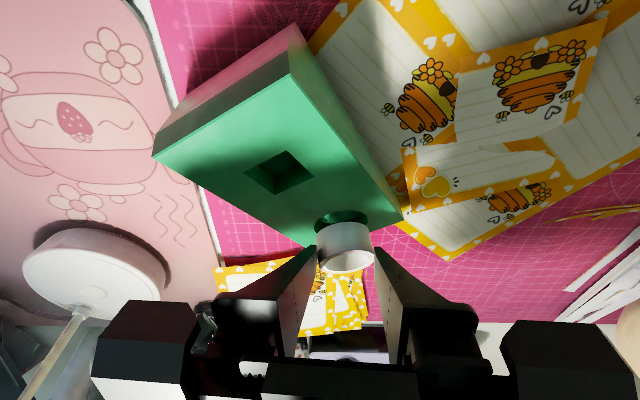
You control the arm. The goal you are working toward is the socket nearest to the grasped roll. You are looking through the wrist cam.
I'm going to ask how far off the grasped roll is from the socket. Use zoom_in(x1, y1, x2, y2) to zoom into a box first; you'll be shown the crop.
zoom_in(290, 180, 410, 300)
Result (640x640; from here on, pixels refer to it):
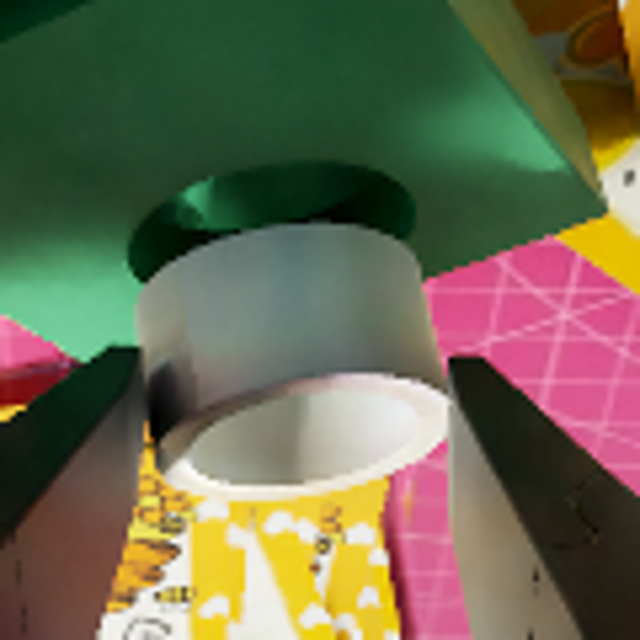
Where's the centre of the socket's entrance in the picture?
[271, 238]
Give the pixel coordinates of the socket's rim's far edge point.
[283, 301]
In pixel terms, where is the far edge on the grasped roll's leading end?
[288, 356]
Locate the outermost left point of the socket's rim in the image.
[128, 265]
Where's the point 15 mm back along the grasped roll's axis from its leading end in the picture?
[298, 412]
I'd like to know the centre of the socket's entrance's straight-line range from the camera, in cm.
20.8 cm
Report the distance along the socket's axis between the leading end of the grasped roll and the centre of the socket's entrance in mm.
6.1 mm
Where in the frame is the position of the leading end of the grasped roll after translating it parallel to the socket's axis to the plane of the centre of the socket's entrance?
[268, 252]
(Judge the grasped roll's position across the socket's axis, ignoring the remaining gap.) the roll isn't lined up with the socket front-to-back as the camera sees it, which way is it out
back, away from the camera
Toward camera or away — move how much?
3.4 mm toward the camera.
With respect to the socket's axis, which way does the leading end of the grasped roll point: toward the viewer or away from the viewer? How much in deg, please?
Away, 1 degree
